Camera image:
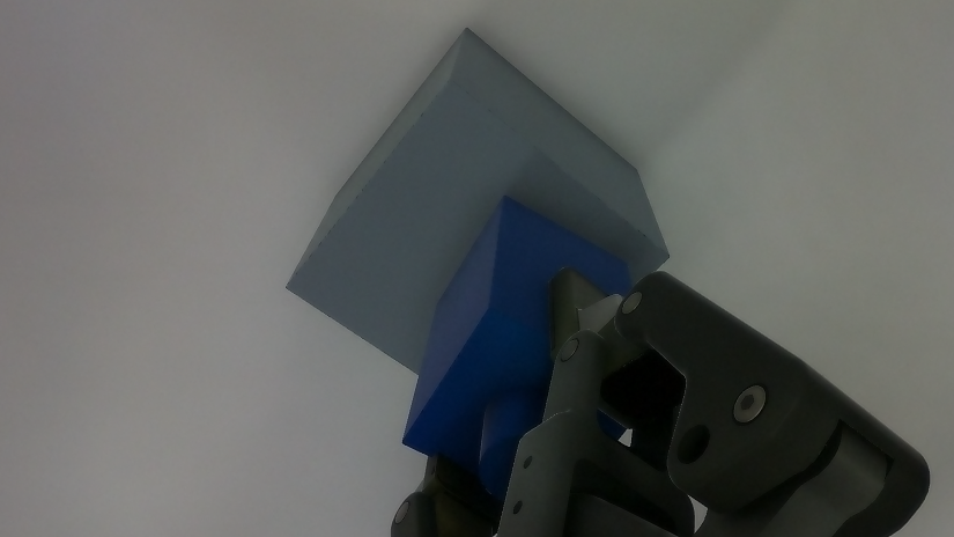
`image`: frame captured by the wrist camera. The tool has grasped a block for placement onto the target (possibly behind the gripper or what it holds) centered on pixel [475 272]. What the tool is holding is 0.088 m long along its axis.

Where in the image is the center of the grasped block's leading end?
x=530, y=284

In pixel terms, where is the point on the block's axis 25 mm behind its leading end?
x=528, y=324

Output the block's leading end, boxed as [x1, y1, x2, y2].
[435, 193, 628, 365]

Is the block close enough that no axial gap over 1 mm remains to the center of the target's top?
No

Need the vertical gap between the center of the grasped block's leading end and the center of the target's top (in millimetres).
9

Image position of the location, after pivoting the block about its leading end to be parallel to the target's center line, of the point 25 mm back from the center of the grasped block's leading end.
x=531, y=325

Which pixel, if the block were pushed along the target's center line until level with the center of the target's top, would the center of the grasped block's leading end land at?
x=530, y=270

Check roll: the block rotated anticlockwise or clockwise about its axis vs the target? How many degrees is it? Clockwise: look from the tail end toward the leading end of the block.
10° anticlockwise

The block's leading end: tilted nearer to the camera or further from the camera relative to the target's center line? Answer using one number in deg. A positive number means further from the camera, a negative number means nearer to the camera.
1

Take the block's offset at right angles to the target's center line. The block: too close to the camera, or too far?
Too close

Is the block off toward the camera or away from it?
toward

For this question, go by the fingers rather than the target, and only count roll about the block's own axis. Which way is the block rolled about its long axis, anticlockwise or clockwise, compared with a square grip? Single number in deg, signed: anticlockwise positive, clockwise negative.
9

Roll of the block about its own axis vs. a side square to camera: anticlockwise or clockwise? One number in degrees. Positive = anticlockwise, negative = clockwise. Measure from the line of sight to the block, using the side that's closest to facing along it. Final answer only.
-29
